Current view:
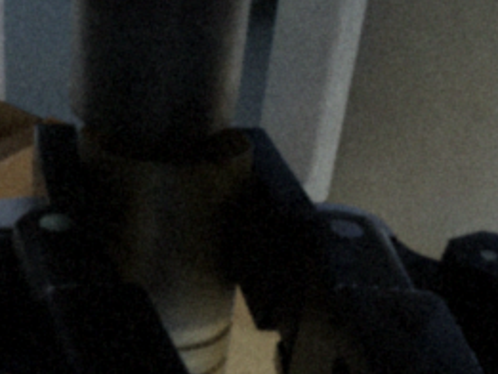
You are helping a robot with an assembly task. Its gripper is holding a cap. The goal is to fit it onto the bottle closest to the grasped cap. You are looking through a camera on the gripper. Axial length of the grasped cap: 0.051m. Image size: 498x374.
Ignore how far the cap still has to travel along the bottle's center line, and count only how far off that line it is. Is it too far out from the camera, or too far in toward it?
Too far in toward the camera, 3.0 mm.
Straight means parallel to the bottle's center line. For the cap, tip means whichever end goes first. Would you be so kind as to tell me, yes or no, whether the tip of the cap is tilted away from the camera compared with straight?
Yes
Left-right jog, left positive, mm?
2.8 mm
